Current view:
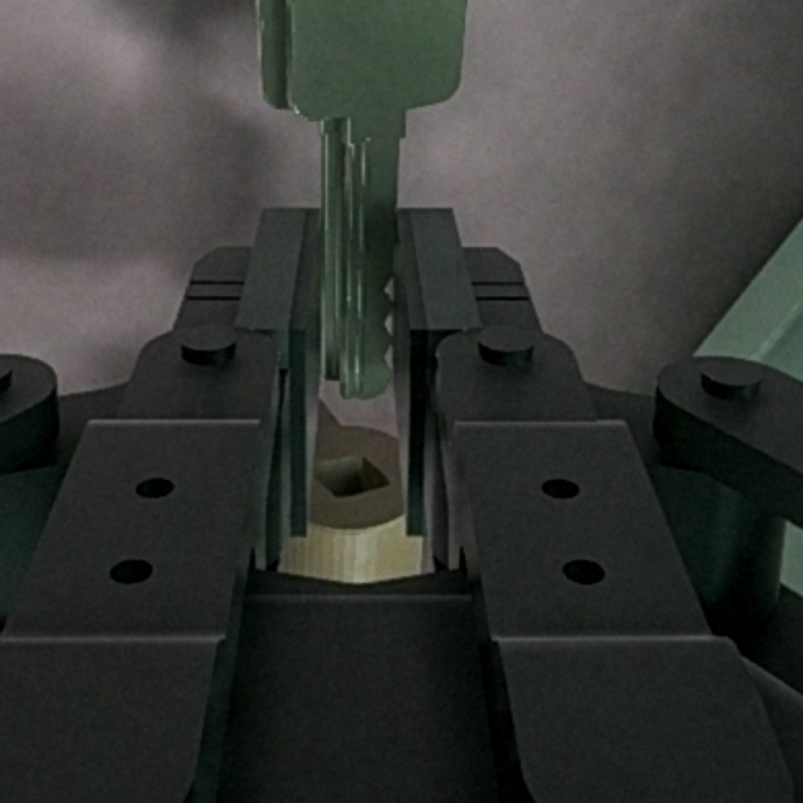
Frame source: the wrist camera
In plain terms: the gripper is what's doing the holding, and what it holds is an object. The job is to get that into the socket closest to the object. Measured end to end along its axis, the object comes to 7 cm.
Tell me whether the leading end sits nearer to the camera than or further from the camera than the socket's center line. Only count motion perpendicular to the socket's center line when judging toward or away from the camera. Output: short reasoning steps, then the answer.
Leading end at [353, 387], socket at [348, 474]
Gap along the axis ≈ 6.9 mm
Pushed straight in, it lands at [351, 431]
Its miss has a component of 43.8 px further from the camera
Scale that way ≈ 5.25 px/mm
Offset = 43.8 / 5.25 = 8.3 mm
Answer: further
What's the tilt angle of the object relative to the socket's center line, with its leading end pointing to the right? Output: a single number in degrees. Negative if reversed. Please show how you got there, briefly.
Leading end at [353, 387]
30 mm back along its center line: [357, 180]
If it were straight, that would be at [361, 179]
The difference has a component of 3.8 px to the left
At about 8.64 px/mm, that's 3.8 / 8.64 = 0.4 mm
Its back end leans asin(0.4 / 30) = 1° that way, so its leading end points to the right
Answer: 1
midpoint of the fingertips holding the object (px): [357, 307]
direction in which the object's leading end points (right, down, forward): [-0.03, 0.88, 0.47]
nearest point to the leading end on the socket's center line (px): [350, 430]
